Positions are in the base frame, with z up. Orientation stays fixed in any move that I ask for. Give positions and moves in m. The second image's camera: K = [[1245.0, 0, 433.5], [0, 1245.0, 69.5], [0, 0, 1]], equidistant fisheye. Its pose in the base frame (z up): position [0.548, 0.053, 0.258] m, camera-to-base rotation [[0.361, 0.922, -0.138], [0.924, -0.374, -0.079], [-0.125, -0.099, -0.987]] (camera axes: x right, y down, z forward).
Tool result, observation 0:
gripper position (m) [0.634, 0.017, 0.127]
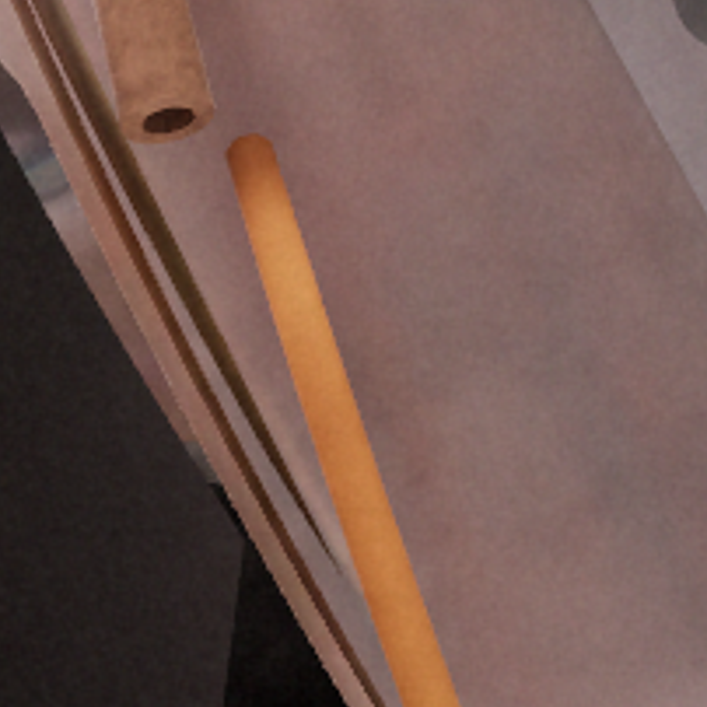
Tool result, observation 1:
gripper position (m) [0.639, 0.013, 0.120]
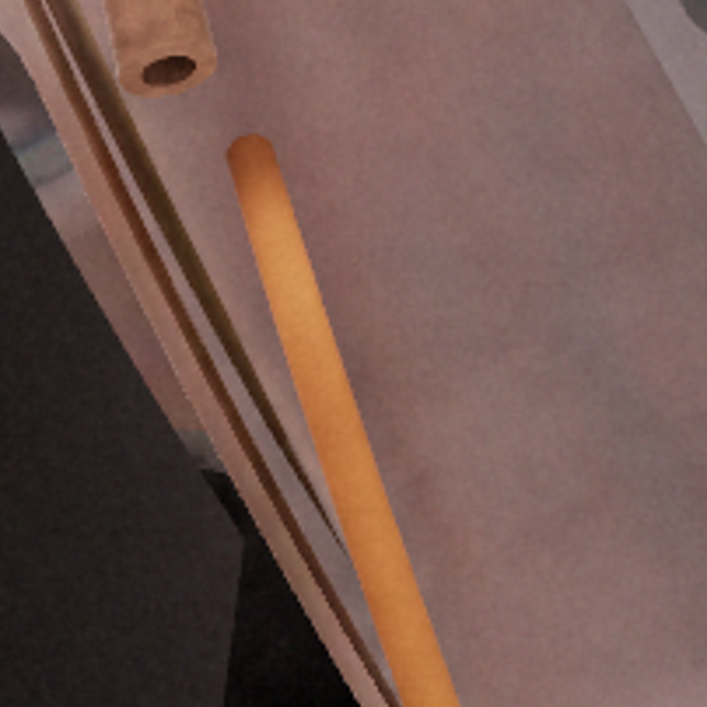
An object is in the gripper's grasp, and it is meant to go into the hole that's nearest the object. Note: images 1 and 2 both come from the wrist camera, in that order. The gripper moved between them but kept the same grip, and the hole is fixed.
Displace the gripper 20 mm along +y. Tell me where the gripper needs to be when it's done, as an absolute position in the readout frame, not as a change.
[0.639, 0.033, 0.120]

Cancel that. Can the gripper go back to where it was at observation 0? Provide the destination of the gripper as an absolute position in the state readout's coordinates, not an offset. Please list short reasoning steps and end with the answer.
Now at [0.639, 0.013, 0.120]
Move by [-0.005, 0.004, 0.007]
x: 0.639 - 0.005 = 0.634
y: 0.013 + 0.004 = 0.017
z: 0.120 + 0.007 = 0.127
So: [0.634, 0.017, 0.127]
